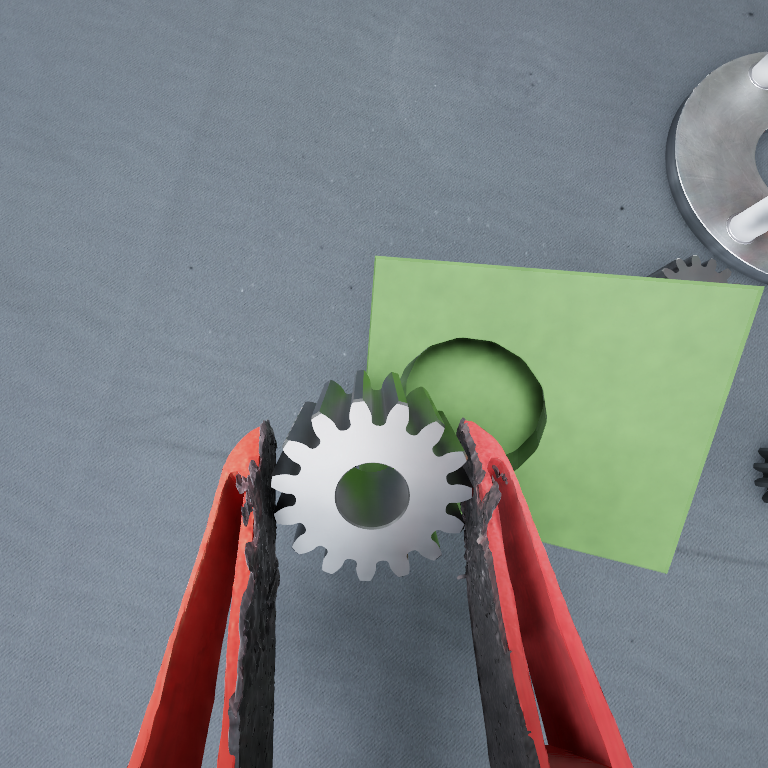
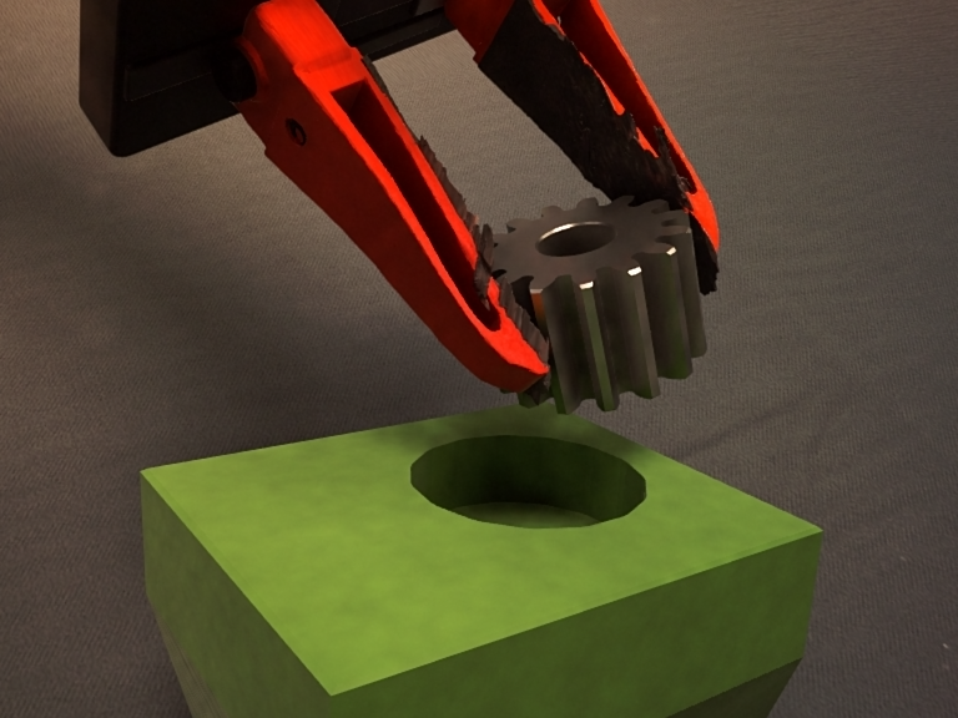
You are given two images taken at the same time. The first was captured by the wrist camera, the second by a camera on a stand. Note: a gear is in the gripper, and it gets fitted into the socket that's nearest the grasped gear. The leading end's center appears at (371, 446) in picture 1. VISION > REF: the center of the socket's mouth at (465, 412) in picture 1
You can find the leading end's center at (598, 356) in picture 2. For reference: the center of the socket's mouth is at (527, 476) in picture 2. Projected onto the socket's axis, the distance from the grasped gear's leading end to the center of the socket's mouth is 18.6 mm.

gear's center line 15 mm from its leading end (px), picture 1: (371, 472)
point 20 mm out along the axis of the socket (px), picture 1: (456, 438)
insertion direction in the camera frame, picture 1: [0.30, -0.24, 0.92]
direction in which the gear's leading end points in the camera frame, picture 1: [-0.04, -0.26, 0.96]
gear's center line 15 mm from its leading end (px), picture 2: (585, 289)
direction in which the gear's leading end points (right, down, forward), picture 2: [0.22, 0.86, 0.46]
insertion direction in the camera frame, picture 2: [-0.05, 0.96, 0.27]
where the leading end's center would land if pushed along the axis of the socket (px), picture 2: (591, 444)
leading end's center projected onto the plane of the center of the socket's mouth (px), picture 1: (391, 423)
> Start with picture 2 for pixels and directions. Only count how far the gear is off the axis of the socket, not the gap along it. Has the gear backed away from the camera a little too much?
Yes
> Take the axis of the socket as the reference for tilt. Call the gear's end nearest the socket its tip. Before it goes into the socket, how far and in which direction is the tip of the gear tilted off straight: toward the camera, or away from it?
14° away from the camera
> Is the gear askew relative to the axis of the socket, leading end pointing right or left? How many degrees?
14 deg right
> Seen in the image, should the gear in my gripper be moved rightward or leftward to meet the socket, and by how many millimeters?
Leftward, 11.7 mm
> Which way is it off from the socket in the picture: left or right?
Right
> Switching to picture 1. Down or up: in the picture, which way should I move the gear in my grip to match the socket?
up
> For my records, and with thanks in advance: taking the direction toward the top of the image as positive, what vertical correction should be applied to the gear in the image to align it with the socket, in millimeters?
+5.7 mm
